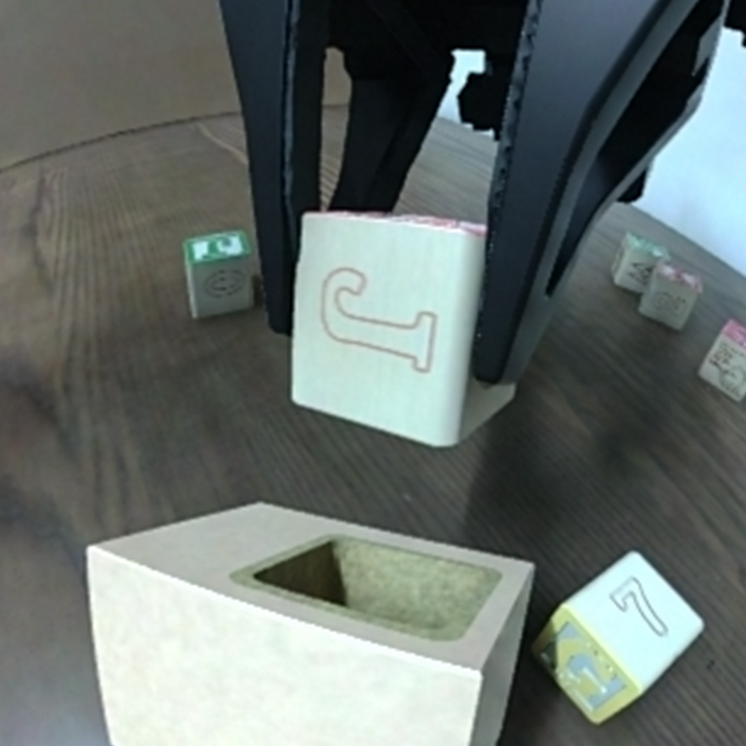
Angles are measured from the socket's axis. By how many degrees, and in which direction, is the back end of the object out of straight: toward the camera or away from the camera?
21°, toward the camera
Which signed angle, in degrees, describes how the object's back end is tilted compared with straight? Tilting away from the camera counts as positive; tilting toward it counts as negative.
-21°
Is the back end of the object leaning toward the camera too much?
Yes
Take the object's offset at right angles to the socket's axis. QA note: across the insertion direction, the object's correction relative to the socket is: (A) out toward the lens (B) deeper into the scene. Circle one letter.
A
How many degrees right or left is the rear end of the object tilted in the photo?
3° left.
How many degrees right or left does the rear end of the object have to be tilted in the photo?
3° right.
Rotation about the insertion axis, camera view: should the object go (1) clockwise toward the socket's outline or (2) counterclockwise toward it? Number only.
2
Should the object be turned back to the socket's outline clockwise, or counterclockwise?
counterclockwise
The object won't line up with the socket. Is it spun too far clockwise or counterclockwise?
It's spun 6° too far clockwise.
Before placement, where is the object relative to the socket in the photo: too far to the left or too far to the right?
It's too far to the right.
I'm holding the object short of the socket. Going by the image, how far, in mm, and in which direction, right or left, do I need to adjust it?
1.1 mm, left
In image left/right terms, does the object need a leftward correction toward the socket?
Yes
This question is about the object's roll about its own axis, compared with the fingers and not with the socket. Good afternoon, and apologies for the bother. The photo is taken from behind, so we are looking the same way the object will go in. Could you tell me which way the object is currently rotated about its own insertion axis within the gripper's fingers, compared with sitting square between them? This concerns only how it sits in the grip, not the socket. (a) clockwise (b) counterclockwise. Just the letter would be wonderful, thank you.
a
